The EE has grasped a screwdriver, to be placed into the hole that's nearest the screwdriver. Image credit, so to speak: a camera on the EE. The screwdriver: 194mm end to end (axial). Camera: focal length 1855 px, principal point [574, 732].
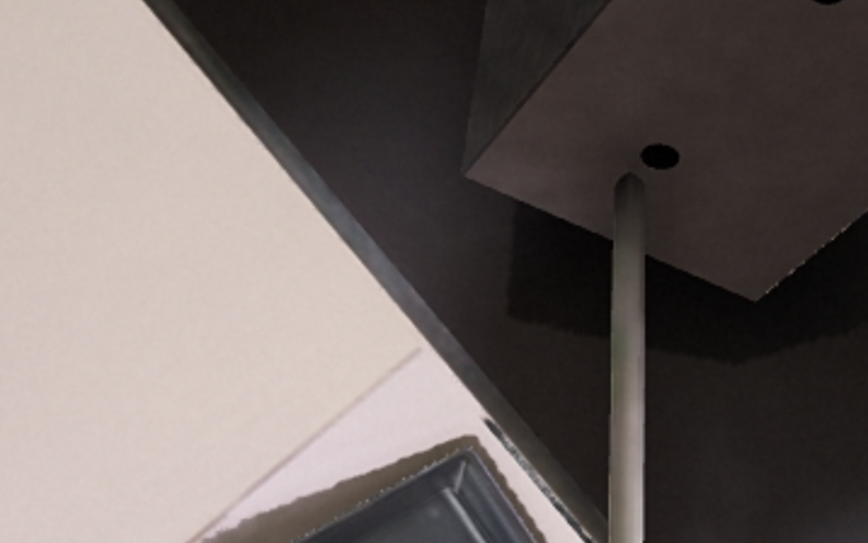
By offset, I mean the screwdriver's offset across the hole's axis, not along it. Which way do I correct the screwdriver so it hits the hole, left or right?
right
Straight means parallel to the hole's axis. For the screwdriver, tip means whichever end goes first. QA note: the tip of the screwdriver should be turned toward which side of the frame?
Right
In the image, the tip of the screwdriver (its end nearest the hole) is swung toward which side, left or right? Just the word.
left
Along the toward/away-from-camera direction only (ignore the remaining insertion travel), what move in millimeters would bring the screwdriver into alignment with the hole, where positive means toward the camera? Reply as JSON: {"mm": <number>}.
{"mm": 2.1}
